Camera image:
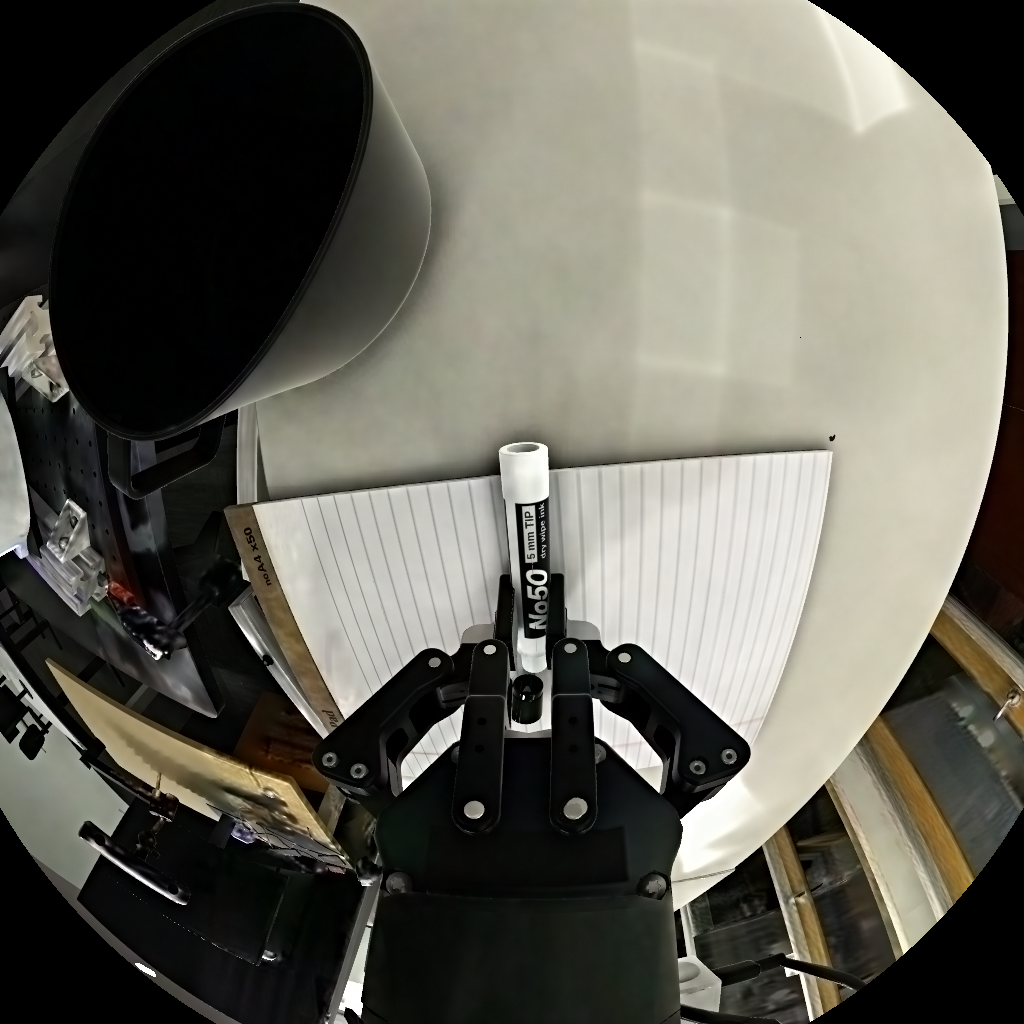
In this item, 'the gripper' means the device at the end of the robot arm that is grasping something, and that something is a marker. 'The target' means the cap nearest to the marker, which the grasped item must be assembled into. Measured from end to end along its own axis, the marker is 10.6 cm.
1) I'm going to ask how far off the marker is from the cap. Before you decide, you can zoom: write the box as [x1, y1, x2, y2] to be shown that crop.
[480, 590, 610, 720]
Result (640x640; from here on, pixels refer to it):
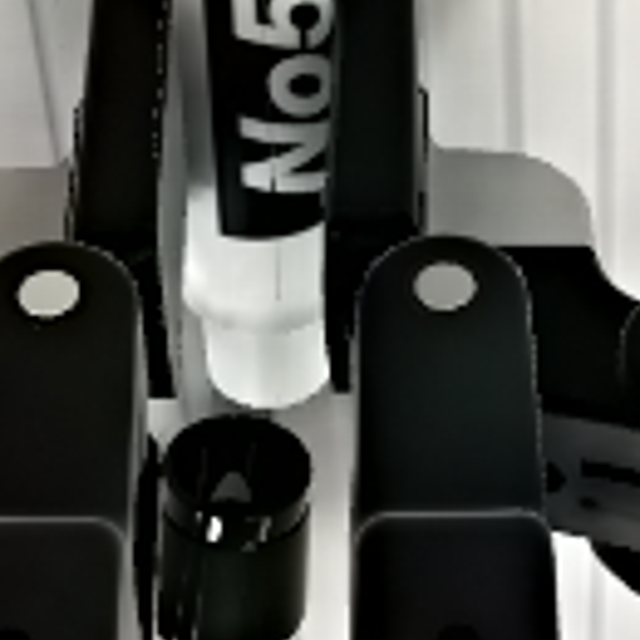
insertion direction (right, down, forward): [-0.04, 0.92, 0.38]
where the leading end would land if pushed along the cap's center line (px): [261, 453]
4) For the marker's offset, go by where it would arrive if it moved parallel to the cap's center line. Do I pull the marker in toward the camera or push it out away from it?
Pull it in toward the camera, 2 mm.
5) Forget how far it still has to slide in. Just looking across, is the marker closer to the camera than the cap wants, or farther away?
farther away
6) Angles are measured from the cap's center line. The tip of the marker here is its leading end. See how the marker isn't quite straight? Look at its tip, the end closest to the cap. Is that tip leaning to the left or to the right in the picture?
Right
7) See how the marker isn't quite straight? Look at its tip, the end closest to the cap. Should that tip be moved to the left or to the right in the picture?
Left
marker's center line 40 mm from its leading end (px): [253, 43]
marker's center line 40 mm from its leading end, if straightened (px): [300, 35]
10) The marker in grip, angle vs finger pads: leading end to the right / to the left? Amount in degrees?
right, 1 degree
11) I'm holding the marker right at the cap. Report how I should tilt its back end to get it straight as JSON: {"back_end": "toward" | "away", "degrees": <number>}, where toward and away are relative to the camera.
{"back_end": "away", "degrees": 2}
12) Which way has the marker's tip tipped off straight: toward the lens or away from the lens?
Away from the lens, by 2°.
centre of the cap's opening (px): [237, 464]
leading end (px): [269, 364]
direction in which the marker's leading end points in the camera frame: [0.07, 0.91, 0.41]
